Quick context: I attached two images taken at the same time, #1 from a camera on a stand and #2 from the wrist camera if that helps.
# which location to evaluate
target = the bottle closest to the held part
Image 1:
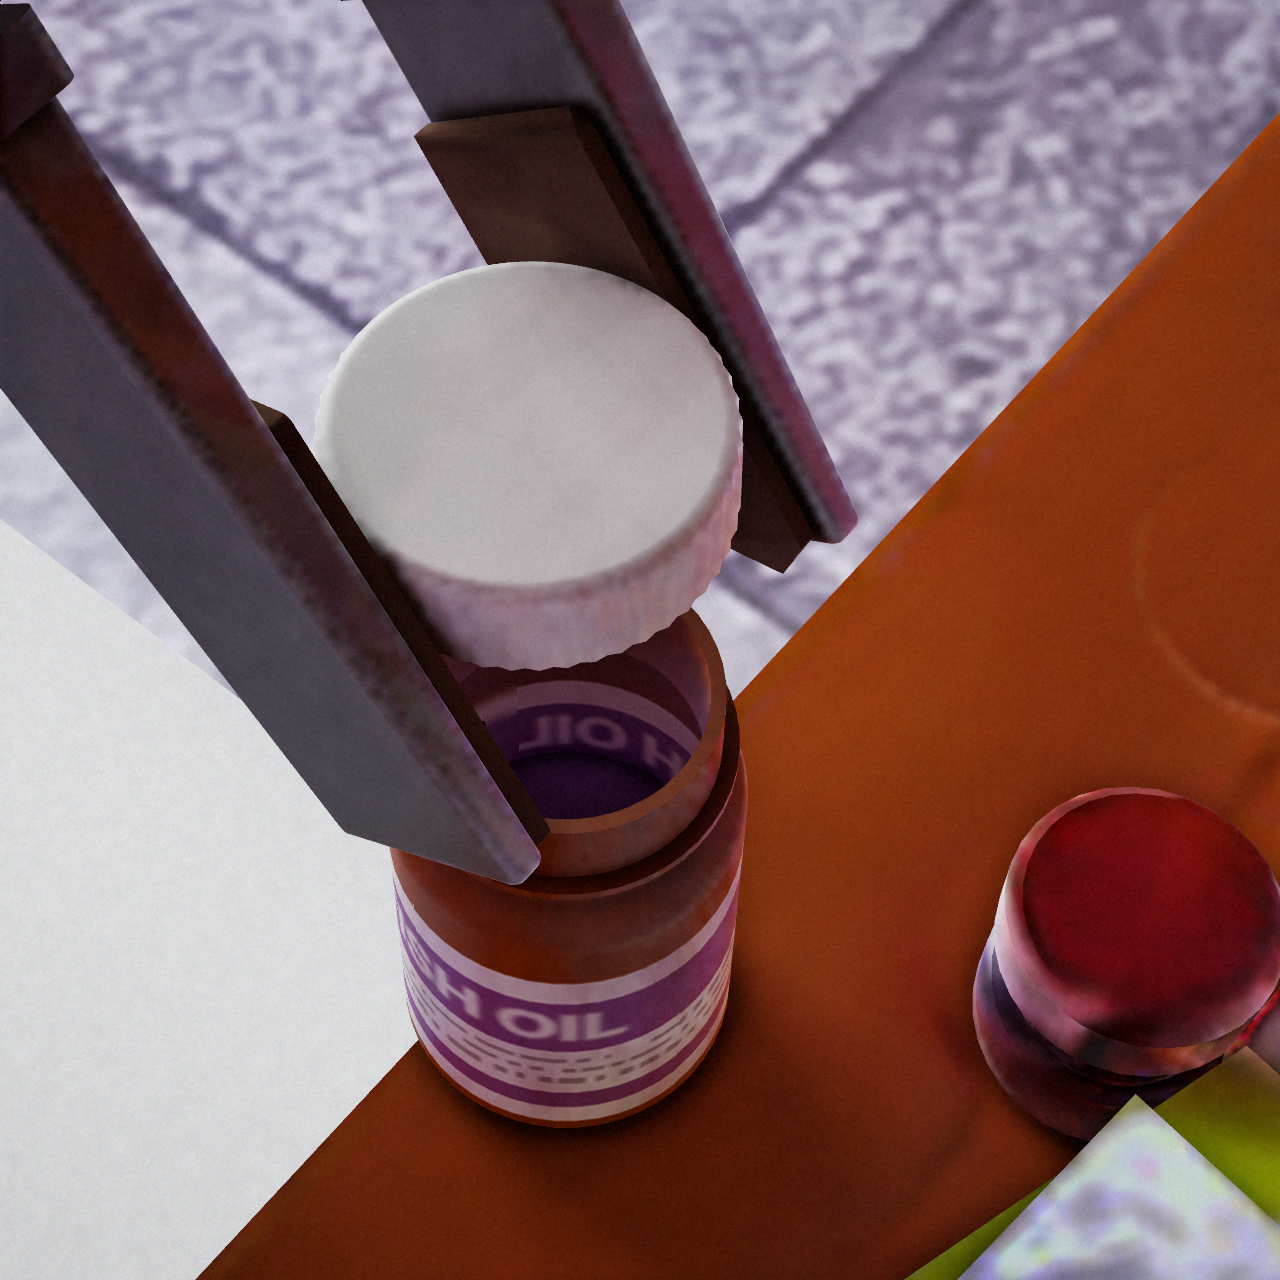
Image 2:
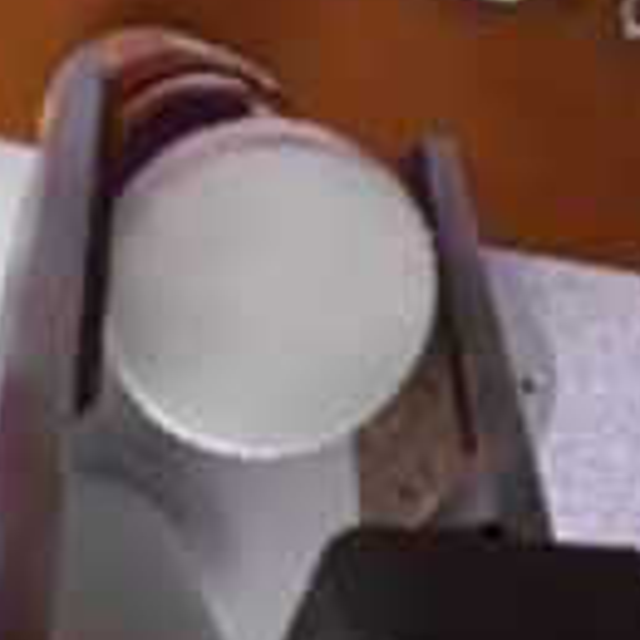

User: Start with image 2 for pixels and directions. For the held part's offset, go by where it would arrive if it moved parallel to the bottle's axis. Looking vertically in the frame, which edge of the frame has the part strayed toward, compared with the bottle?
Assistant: The bottom edge

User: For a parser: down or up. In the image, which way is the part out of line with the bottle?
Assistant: down

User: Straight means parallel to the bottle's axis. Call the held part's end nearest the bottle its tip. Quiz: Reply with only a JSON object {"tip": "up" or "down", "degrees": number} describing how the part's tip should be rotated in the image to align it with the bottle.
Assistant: {"tip": "down", "degrees": 2}

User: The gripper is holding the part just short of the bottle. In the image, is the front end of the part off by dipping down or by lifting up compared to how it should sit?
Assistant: up

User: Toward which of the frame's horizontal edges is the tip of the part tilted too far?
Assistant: Toward the top edge

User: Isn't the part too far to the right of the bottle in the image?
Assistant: No

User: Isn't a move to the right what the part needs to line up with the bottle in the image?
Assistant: Yes

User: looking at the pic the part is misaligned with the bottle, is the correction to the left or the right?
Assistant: to the right
